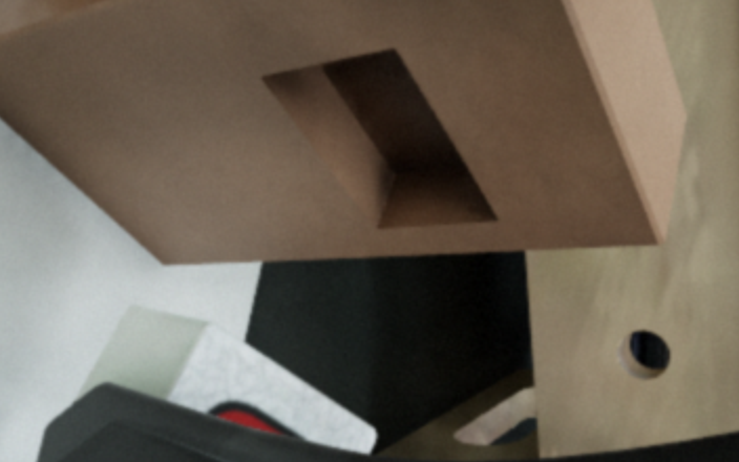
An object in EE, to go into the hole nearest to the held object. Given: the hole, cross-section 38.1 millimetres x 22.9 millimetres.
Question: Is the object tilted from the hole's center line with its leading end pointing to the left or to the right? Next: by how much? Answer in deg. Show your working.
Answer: Leading end at [257, 367]
10 mm back along its center line: [226, 428]
If it were straight, that would be at [234, 429]
The difference has a component of 8.1 px to the left
At about 6.98 px/mm, that's 8.1 / 6.98 = 1.2 mm
Its rear end leans asin(1.2 / 10) = 7° that way, so its leading end points to the right
Answer: 7 degrees right
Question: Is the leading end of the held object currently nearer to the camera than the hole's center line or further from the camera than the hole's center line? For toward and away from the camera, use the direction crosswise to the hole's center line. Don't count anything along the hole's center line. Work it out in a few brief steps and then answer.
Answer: Leading end at [257, 367], hole at [384, 152]
Gap along the axis ≈ 35.8 mm
Pushed straight in, it lands at [329, 174]
Its miss has a component of 38.8 px further from the camera
Scale that way ≈ 3.69 px/mm
Offset = 38.8 / 3.69 = 10.5 mm
Answer: further
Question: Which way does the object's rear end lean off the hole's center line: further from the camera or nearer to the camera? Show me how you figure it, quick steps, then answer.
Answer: Leading end at [257, 367]
10 mm back along its center line: [226, 428]
If it were straight, that would be at [234, 429]
The difference has a component of 3.8 px further from the camera
At about 1.92 px/mm, that's 3.8 / 1.92 = 2.0 mm
Its rear end leans asin(2.0 / 10) = 12° that way, so its leading end points nearer to the camera
Answer: further
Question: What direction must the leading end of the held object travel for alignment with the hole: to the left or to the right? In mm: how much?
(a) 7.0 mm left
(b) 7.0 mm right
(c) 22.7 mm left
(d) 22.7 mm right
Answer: b
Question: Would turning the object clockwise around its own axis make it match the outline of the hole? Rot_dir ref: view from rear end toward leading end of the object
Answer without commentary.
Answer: yes
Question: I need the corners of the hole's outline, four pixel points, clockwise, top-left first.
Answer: [258, 76], [396, 47], [499, 221], [376, 229]
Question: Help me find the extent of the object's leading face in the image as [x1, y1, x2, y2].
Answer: [129, 299, 380, 431]
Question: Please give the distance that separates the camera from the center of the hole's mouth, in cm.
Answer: 13.5 cm
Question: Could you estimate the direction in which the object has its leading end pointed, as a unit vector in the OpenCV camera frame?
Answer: [0.44, -0.87, 0.21]
